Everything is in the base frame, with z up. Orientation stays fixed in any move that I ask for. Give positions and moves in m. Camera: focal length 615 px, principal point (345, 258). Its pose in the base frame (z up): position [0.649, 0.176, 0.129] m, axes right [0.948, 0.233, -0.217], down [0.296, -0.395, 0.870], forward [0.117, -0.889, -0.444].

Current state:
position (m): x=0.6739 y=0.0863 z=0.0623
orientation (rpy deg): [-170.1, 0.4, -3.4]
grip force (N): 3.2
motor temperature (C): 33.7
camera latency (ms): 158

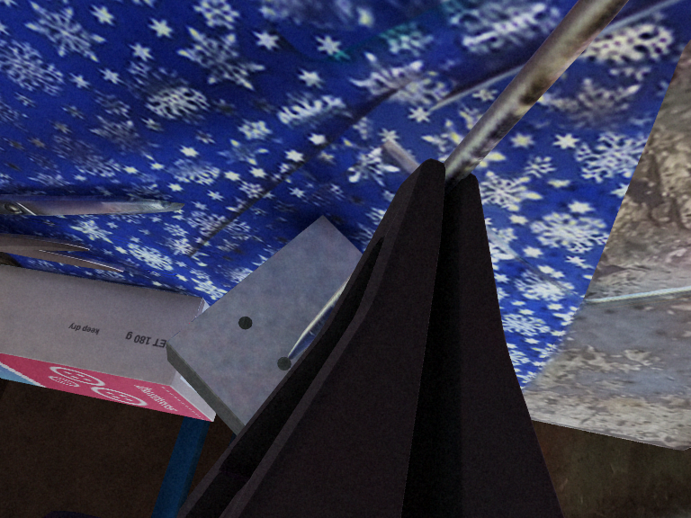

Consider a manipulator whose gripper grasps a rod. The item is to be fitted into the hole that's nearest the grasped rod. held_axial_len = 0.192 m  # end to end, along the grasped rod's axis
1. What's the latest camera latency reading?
158 ms
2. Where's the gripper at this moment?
x=0.6739 y=0.0863 z=0.0623
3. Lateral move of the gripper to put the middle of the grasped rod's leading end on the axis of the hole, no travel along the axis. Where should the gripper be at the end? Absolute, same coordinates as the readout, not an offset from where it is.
x=0.6725 y=0.0863 z=0.0644
